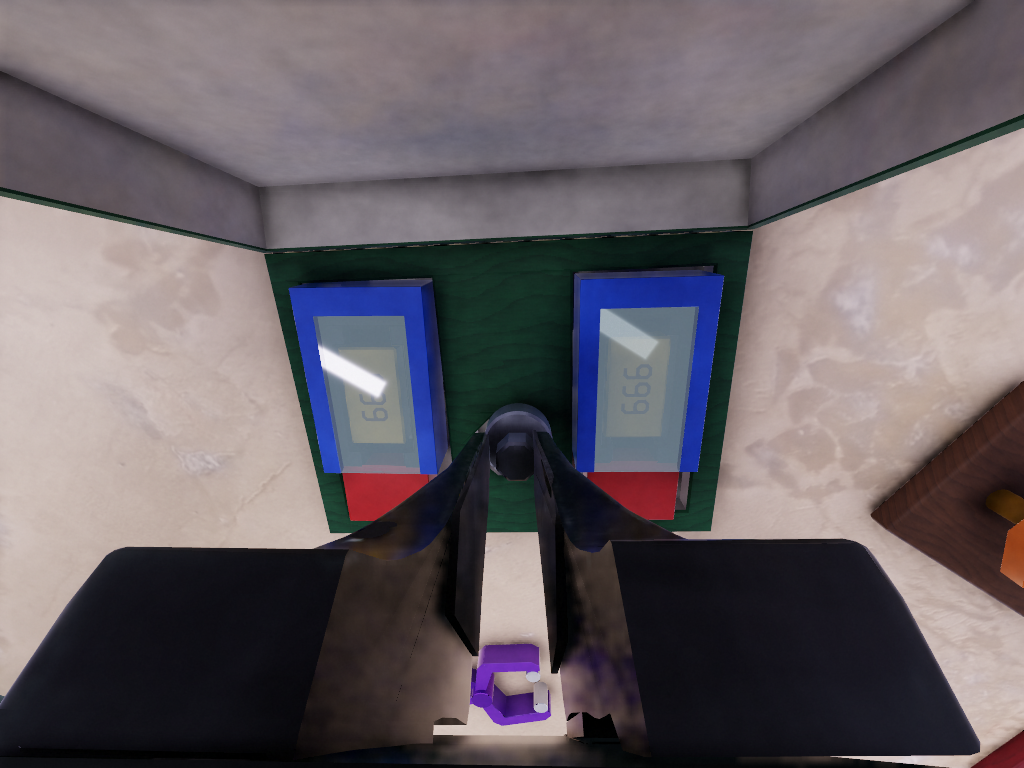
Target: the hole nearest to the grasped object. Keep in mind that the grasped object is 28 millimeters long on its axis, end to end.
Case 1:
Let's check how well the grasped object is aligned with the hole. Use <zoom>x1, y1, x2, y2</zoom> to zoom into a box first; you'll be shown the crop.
<zoom>450, 380, 630, 560</zoom>
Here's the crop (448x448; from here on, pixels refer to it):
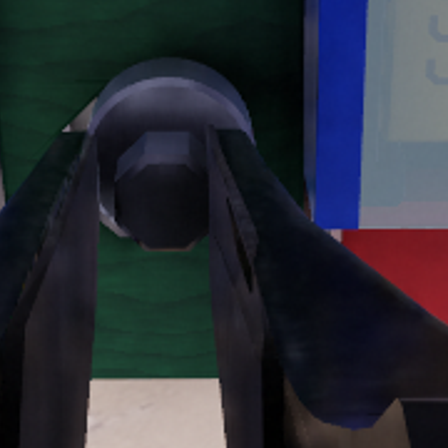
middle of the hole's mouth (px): [150, 164]
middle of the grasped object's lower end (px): [169, 134]
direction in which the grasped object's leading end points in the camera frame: [0.03, -0.22, 0.97]
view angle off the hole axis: 28.6°
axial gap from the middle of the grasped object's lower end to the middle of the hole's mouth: 5 mm
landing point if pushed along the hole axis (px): [171, 120]

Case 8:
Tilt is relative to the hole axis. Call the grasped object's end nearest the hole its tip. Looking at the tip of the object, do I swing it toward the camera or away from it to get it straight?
Toward

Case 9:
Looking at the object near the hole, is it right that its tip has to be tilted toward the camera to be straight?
Yes

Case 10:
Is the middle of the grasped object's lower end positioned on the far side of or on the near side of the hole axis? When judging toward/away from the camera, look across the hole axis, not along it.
near side

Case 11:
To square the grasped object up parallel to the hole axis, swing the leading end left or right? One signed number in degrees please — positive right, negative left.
0.4
